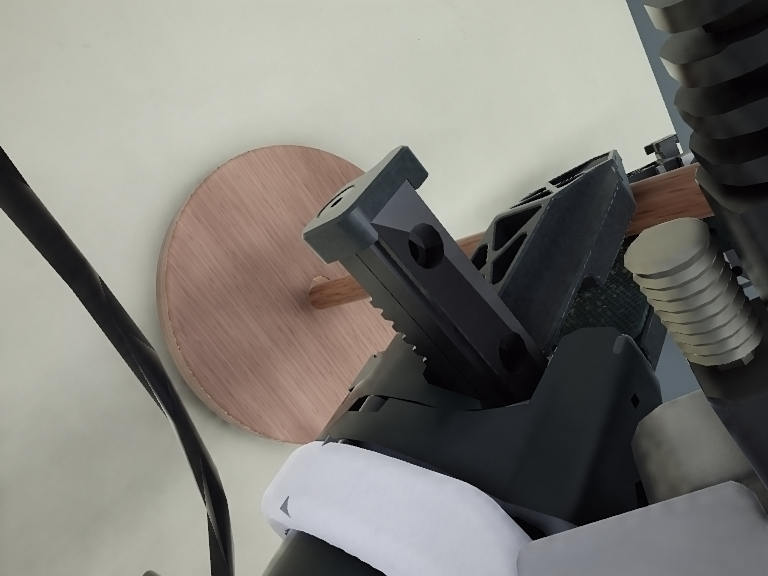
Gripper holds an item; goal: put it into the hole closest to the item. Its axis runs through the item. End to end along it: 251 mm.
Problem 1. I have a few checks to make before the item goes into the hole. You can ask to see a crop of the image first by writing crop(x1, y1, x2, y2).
crop(260, 250, 370, 360)
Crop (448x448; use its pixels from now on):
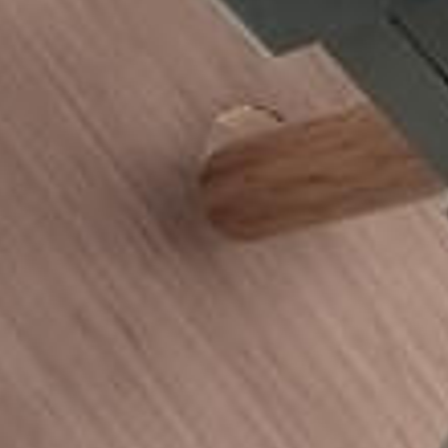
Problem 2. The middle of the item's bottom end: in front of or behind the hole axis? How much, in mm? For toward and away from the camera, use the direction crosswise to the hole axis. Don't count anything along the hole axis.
In front, 8.2 mm
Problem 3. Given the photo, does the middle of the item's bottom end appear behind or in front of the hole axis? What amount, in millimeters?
In front, 8.2 mm
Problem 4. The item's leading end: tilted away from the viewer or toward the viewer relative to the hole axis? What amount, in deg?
Away, 1°
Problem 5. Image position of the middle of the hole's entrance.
x=254, y=158
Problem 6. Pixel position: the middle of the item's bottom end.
x=242, y=192
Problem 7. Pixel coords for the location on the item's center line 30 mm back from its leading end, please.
x=388, y=152
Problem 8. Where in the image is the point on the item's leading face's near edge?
x=197, y=206
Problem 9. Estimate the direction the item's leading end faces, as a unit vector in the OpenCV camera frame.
[-0.60, 0.15, 0.79]
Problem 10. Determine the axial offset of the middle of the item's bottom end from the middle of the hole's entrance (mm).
8.3 mm
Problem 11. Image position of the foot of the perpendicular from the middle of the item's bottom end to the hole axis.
x=291, y=146
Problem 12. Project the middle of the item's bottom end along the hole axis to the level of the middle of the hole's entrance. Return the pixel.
x=205, y=203
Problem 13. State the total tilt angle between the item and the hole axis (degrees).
1°
